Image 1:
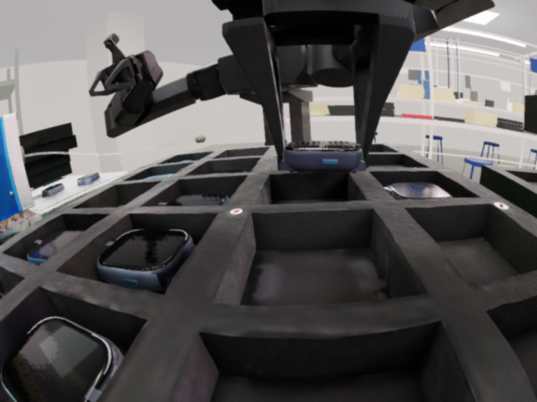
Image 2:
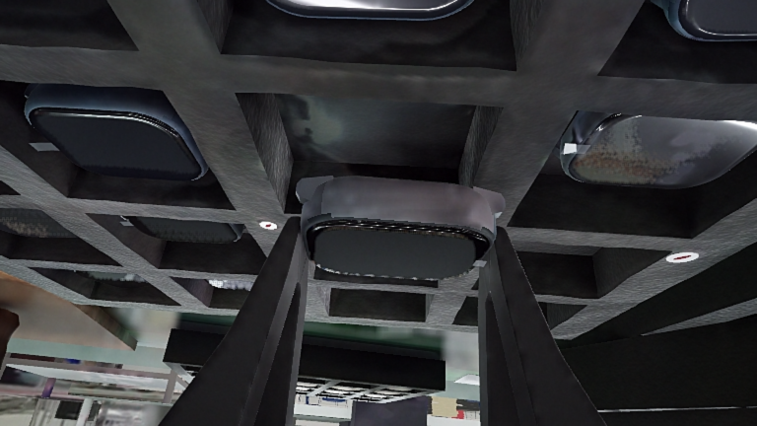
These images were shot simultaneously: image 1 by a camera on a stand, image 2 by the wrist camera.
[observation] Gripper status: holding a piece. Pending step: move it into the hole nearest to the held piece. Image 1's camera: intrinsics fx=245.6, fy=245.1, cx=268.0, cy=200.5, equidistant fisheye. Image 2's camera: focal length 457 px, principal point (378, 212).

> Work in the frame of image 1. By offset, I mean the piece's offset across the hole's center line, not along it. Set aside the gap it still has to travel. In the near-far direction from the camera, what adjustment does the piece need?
Move it nearer the camera.
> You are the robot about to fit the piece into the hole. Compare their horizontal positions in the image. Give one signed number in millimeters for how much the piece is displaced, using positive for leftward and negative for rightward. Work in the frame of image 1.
-7.9 mm
